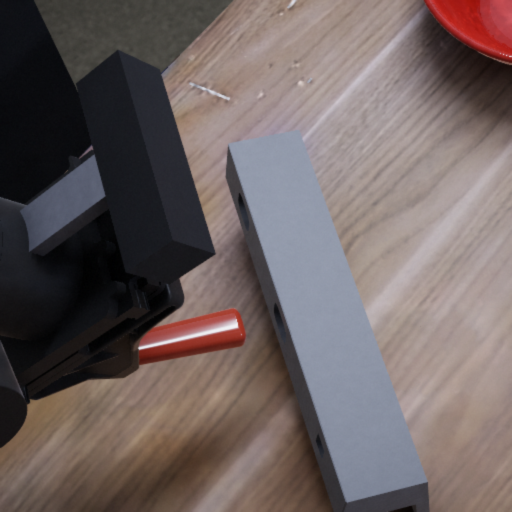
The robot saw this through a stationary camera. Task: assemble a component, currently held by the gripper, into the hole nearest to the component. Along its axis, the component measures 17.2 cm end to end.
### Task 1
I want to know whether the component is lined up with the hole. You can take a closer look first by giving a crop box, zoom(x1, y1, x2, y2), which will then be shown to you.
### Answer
zoom(90, 190, 340, 440)
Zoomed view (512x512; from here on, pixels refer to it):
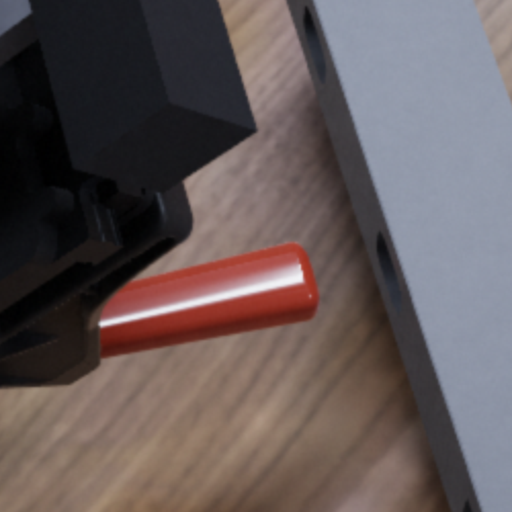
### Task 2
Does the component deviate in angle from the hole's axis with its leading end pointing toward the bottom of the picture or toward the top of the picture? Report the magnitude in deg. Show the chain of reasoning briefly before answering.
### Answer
Leading end at (313, 278)
50 mm back along its center line: (123, 320)
If it were straight, that would be at (123, 320)
The difference has a component of 0.5 px toward the top of the picture
At about 3.97 px/mm, that's 0.5 / 3.97 = 0.1 mm
Its tail end leans asin(0.1 / 50) = 0° that way
Final answer: 0°
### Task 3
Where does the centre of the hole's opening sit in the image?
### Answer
(388, 272)
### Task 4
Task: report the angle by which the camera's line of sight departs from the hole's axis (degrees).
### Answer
78°
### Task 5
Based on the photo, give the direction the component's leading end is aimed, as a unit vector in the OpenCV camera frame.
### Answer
[0.96, -0.20, 0.20]
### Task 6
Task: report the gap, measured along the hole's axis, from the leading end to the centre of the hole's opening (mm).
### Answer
21.8 mm
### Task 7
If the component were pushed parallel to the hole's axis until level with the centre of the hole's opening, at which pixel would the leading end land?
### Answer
(394, 260)
